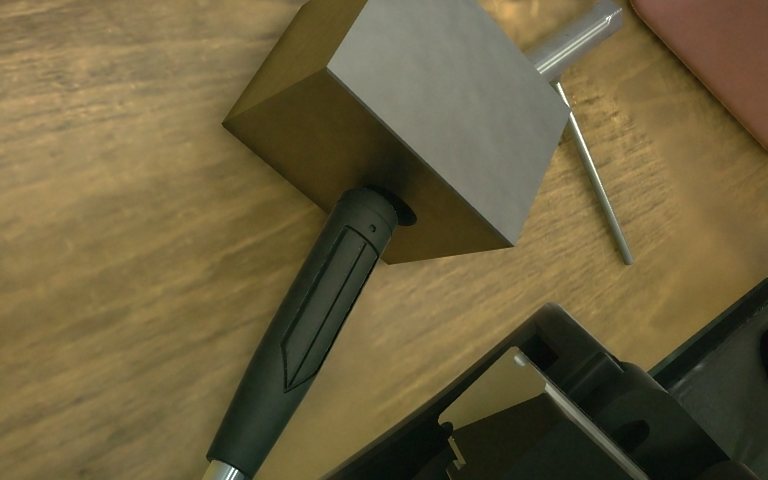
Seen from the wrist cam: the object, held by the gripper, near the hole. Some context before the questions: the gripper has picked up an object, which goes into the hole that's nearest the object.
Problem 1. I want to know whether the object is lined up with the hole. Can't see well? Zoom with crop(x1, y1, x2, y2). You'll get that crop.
crop(220, 60, 550, 390)
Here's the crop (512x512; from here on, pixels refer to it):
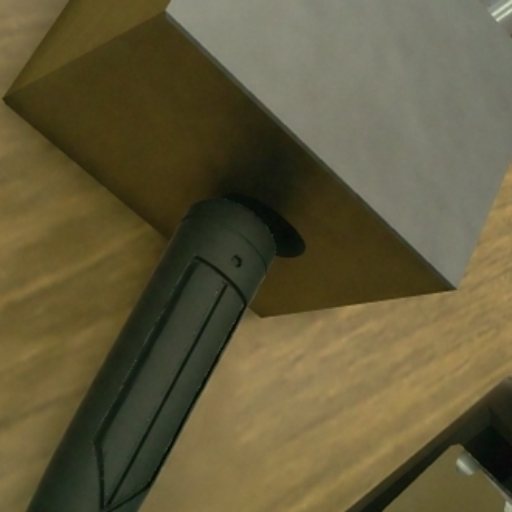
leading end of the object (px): x=236, y=224
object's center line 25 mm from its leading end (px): x=178, y=329
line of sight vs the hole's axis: 62°
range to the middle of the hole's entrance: 21.7 cm
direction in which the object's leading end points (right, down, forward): [0.40, -0.76, 0.52]
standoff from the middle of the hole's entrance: 2.0 mm
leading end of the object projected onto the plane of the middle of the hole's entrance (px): x=241, y=215
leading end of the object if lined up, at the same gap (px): x=256, y=235
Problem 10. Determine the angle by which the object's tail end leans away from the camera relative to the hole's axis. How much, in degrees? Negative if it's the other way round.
-6
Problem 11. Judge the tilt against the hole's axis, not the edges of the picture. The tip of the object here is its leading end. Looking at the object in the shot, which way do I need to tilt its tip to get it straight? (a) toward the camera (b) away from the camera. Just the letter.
a
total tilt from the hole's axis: 6°
